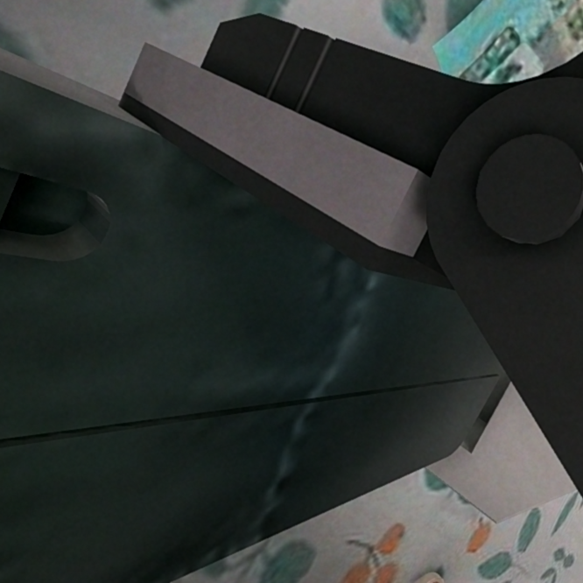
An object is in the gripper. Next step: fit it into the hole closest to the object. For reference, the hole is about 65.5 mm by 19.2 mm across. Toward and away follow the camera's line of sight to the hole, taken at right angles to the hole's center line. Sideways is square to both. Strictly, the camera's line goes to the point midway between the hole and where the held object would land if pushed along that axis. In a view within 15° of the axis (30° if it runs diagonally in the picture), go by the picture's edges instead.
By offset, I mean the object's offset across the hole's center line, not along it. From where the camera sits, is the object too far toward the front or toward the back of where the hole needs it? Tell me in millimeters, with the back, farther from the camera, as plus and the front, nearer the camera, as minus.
+1.5 mm
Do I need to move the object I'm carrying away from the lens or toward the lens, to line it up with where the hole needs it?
I need to move it toward the lens.
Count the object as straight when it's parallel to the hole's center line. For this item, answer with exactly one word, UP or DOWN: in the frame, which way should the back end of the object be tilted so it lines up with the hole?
DOWN
